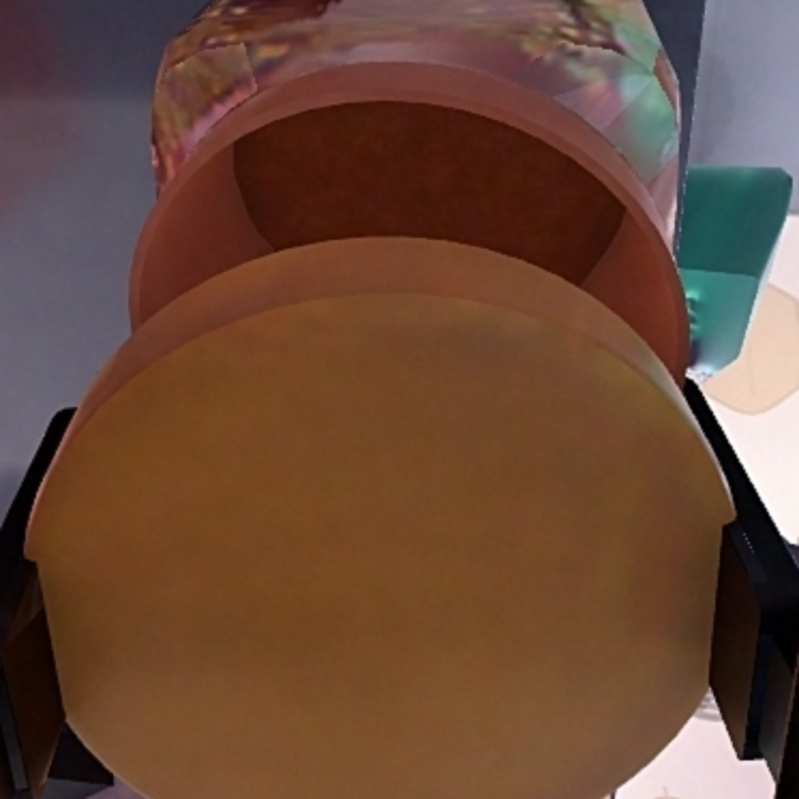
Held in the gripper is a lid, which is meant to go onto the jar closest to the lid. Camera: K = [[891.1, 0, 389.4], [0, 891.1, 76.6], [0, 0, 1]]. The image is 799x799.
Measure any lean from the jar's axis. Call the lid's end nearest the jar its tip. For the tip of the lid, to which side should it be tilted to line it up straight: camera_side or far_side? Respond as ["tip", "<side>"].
["tip", "camera_side"]

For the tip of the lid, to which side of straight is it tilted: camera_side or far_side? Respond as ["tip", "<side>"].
["tip", "far_side"]

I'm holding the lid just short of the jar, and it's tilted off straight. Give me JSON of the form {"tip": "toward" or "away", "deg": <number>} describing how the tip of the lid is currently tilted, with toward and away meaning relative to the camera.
{"tip": "away", "deg": 7.4}

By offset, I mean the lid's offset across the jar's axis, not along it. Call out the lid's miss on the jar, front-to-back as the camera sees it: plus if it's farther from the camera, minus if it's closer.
+14 mm

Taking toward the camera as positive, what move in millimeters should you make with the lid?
14 mm

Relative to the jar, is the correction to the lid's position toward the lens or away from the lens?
Toward the lens

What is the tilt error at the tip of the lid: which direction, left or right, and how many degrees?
Left, 7.4°

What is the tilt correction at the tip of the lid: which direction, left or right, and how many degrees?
Right, 7.4°

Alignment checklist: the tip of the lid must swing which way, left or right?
right
